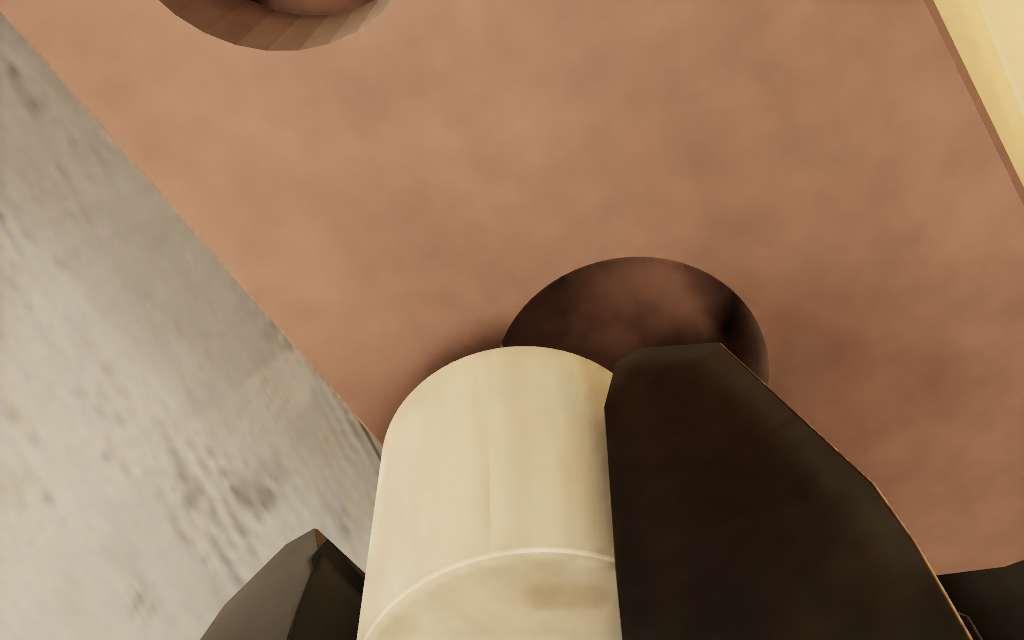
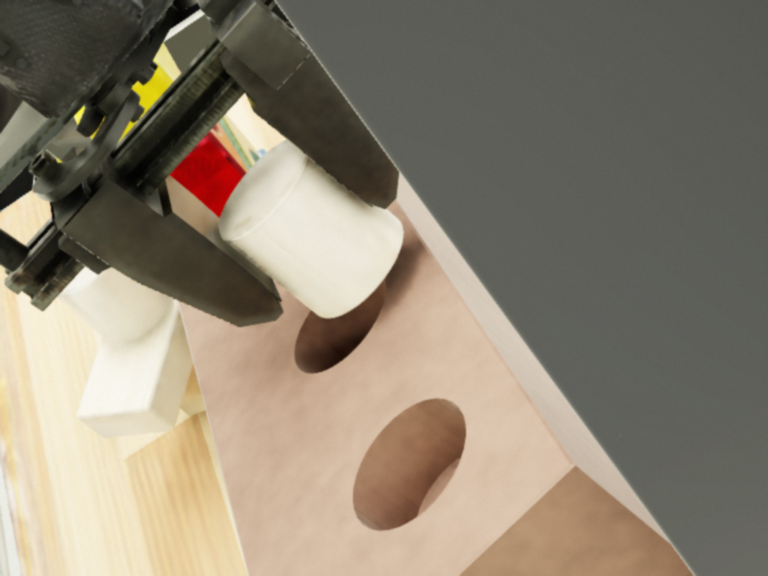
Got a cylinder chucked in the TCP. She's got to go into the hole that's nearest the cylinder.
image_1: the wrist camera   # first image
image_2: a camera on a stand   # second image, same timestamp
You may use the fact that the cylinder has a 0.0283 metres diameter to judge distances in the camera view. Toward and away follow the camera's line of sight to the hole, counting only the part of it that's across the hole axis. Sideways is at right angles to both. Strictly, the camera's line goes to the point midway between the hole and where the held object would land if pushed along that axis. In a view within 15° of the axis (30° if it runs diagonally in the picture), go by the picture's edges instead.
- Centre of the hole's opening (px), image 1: (630, 383)
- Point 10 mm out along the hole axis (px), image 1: (641, 434)
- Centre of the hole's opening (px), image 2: (339, 320)
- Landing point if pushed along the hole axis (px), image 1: (519, 426)
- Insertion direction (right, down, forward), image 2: [0.67, 0.56, 0.48]
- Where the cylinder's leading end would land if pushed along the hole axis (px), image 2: (380, 285)
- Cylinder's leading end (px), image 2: (358, 267)
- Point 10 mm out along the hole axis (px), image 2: (309, 296)
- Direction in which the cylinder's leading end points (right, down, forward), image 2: [0.69, 0.57, 0.45]
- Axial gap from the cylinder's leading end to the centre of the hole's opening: 7.1 mm
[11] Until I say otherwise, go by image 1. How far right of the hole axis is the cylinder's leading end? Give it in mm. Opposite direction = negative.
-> -12.4
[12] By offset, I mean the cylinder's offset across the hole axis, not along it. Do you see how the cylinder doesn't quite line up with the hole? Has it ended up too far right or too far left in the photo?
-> It's ended up too far left.
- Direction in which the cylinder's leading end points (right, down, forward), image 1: [-0.03, -0.47, 0.88]
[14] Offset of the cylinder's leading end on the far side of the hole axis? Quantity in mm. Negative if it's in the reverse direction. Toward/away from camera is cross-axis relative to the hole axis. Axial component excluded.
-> 3.9
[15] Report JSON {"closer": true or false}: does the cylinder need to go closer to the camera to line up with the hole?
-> {"closer": true}
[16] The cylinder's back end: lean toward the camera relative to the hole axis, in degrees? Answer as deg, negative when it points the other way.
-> -2
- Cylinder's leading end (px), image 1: (520, 464)
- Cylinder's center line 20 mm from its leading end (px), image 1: (529, 601)
